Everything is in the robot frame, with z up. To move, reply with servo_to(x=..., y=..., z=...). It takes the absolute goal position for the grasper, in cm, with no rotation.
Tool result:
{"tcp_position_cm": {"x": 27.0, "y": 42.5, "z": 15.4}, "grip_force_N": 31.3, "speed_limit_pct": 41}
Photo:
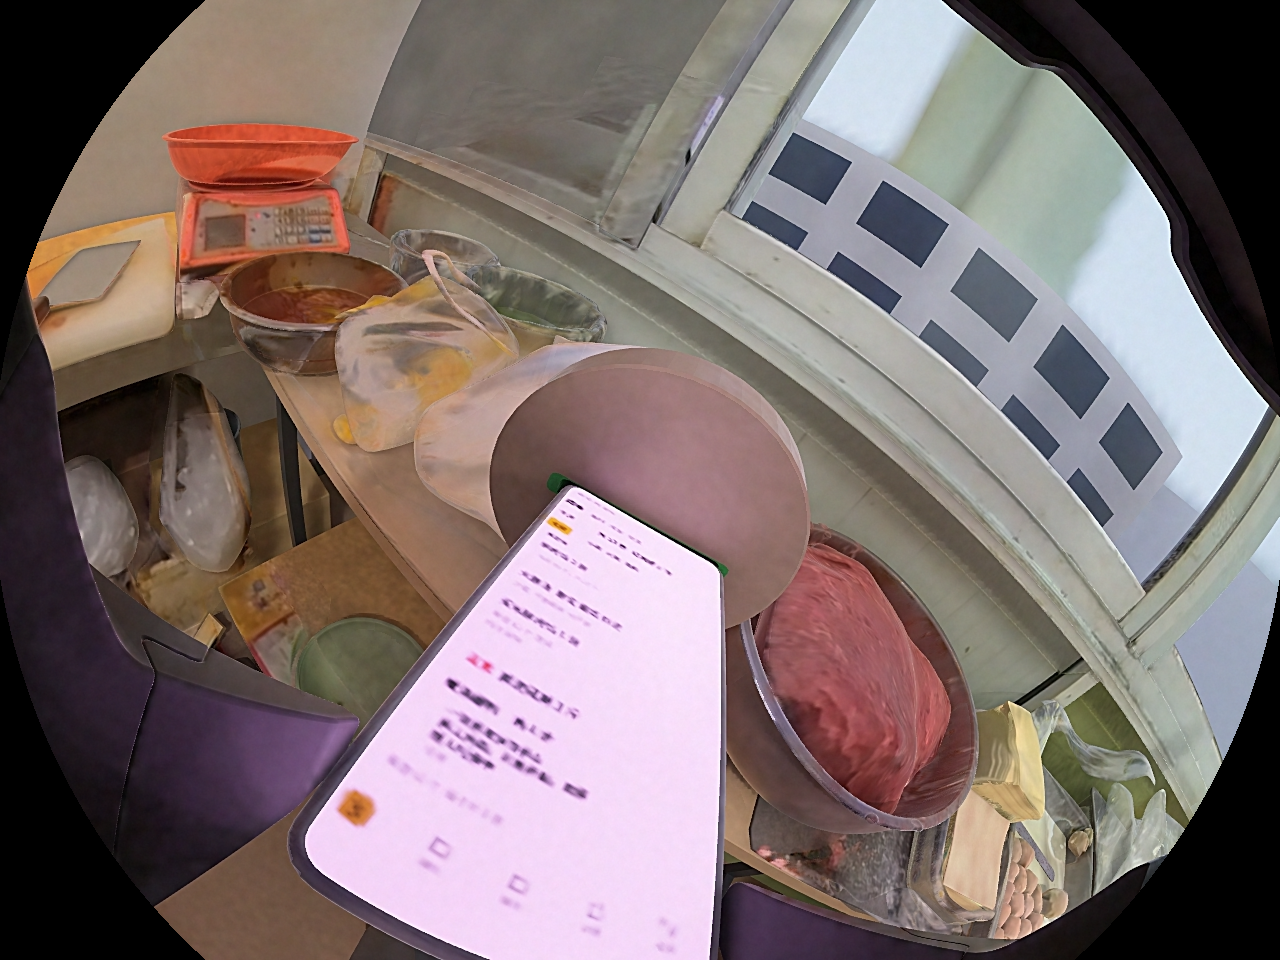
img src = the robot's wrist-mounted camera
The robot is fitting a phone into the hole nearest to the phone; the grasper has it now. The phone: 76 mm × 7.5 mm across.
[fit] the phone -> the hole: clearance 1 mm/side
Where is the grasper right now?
{"x": 27.0, "y": 42.5, "z": 15.4}
